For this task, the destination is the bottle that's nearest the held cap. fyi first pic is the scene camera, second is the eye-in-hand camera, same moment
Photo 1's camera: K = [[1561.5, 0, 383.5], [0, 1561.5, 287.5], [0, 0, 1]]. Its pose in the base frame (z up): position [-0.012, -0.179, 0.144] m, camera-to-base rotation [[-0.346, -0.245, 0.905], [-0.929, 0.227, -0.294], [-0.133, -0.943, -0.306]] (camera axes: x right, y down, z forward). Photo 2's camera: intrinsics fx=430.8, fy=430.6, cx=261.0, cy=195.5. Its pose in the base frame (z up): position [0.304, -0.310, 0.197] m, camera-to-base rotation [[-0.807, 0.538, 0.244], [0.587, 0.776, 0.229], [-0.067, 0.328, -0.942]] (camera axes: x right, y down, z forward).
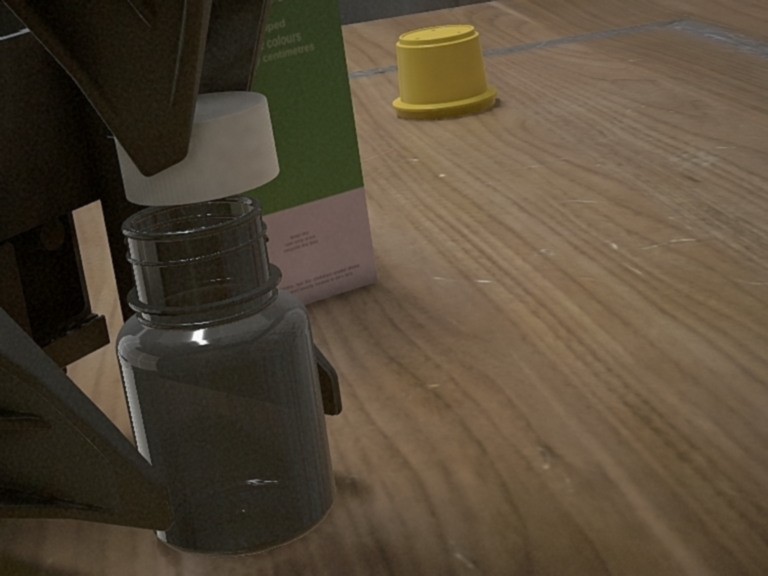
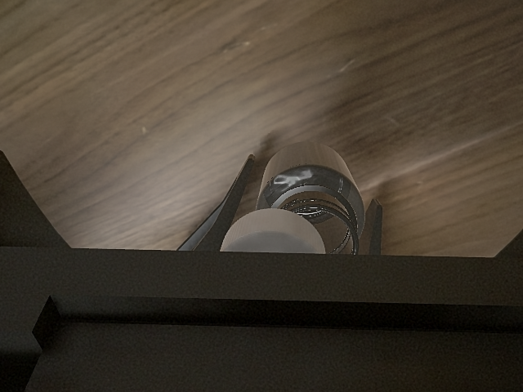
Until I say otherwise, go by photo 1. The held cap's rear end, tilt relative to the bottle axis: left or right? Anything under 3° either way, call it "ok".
ok
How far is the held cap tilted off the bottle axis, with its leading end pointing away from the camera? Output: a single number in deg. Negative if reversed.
0
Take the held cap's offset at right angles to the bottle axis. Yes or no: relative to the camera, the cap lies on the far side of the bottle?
Yes
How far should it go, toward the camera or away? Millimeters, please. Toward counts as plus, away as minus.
+14 mm
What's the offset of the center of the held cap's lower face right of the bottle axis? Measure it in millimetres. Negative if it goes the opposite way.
4
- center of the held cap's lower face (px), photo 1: (203, 183)
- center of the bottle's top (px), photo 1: (191, 212)
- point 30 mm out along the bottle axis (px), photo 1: (168, 86)
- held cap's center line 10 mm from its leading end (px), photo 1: (195, 143)
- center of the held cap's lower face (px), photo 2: (273, 256)
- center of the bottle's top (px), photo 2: (312, 248)
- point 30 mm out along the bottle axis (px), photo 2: (317, 293)
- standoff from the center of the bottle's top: 3 mm
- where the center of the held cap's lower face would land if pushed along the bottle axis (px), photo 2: (273, 252)
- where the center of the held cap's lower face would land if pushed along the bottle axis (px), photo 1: (205, 196)
